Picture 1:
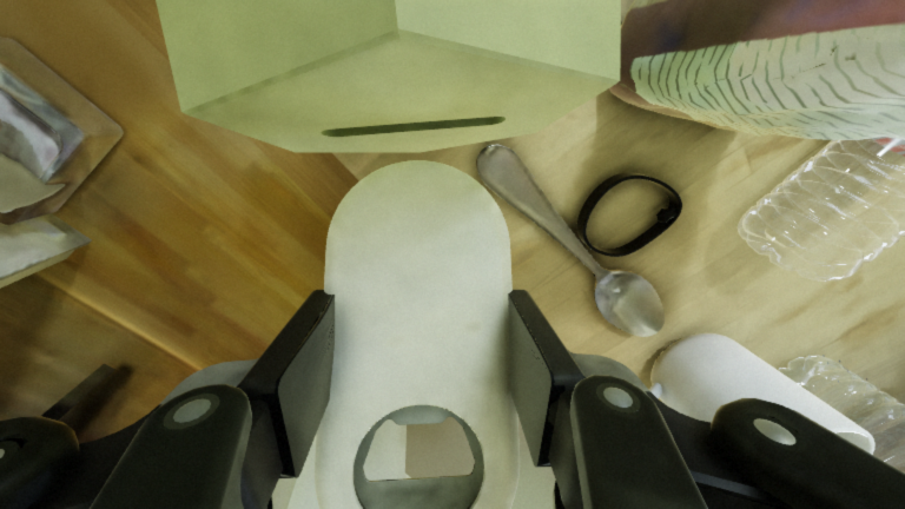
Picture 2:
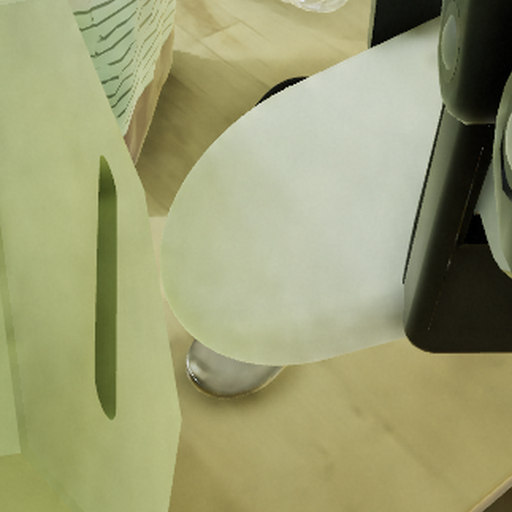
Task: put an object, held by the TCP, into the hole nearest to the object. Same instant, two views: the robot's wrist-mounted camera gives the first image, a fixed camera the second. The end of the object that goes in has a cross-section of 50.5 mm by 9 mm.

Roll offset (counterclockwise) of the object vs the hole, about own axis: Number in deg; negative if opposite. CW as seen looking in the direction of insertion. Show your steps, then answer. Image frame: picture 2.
Across its leading end, its midline runs from [152, 249] to [177, 273]
Matched to the hole, that would run from [152, 250] to [177, 272]
So it's rolled about 1° clockwise
So: -1
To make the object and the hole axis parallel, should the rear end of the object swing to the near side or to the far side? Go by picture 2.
far side
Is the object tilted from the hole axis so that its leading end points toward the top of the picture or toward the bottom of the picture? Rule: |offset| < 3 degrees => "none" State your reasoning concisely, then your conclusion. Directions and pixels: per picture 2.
Leading end at [165, 261]
30 mm back along its center line: [338, 193]
If it were straight, that would be at [355, 223]
The difference has a component of 32.0 px toward the top of the picture
At about 6.8 px/mm, that's 32.0 / 6.8 = 4.7 mm
Its rear end leans asin(4.7 / 30) = 9° that way, so its leading end points toward the bottom of the picture
So: down
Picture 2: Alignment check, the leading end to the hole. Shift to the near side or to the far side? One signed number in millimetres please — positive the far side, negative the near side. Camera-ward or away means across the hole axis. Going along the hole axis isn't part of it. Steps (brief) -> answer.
Picture 2: leading end at [165, 261], hole at [107, 273]
Picture 1: leading end at [420, 162], hole at [415, 127]
Let g be the gap along the axis, d the offset away from picture 2's camera, and s the offset downward in picture 2
s ≈ 0.0 mm
In picture 2 it looks 9.6 mm out along the axis: 0.97 g + 0.25 d = 9.6
In picture 1 it looks 0.5 mm across the axis (right is positive): 0.67 d - 0.74 s = 0.5
Solving: g = 9.7 mm, d = 0.7 mm
So: -0.7
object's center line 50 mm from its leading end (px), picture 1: [420, 339]
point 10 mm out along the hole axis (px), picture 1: [419, 163]
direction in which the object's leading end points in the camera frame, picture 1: [-0.02, -0.98, 0.18]
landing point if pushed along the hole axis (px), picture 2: [108, 273]
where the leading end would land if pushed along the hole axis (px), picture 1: [417, 127]
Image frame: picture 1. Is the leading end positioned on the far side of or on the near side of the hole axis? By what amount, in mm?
far side, 0.6 mm
